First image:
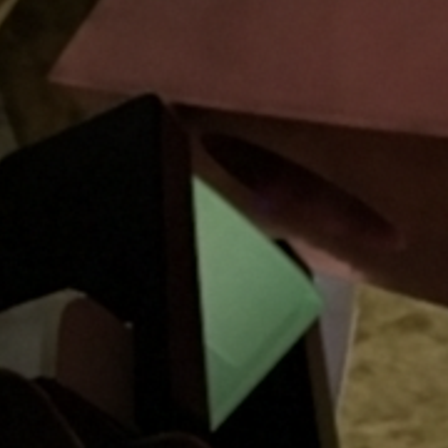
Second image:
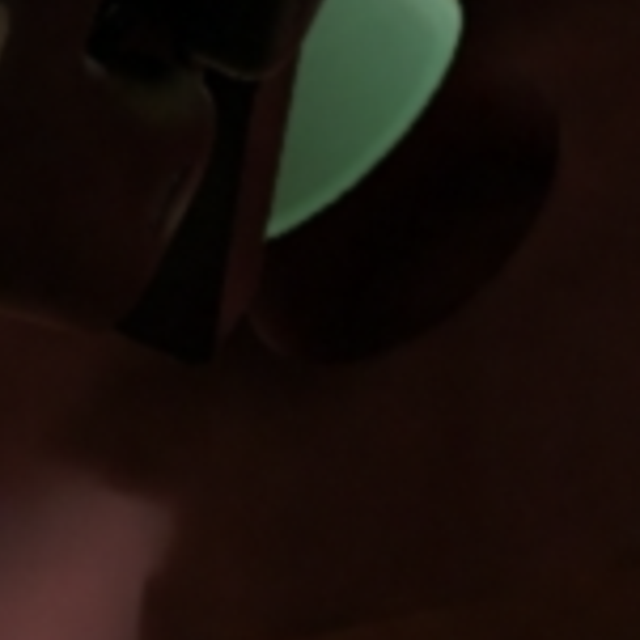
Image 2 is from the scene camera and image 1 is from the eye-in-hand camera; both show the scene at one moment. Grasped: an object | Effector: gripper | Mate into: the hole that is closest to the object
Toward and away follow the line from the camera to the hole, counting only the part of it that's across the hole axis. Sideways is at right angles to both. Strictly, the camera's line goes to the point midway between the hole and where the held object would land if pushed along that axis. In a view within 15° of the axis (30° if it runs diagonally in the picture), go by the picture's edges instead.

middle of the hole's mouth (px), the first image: (300, 195)
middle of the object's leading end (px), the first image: (244, 232)
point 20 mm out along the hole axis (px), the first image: (212, 347)
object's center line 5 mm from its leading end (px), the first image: (214, 265)
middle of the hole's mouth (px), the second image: (398, 204)
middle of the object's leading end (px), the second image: (327, 117)
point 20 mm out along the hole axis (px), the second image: (221, 25)
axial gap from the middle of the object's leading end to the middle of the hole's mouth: 7 mm
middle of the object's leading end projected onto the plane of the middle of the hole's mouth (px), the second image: (385, 177)
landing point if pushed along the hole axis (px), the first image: (275, 180)
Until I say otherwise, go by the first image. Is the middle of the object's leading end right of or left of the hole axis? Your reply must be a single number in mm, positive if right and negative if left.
-3
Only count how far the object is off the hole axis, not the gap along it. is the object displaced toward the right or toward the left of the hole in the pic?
toward the left
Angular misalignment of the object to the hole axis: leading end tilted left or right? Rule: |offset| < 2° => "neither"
right
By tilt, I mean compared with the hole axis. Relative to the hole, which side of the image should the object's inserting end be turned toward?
Left
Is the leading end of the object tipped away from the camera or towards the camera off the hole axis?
towards
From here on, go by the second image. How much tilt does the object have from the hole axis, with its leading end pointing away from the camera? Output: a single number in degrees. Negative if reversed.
-13
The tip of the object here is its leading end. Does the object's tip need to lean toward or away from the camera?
It needs to lean away from the camera.
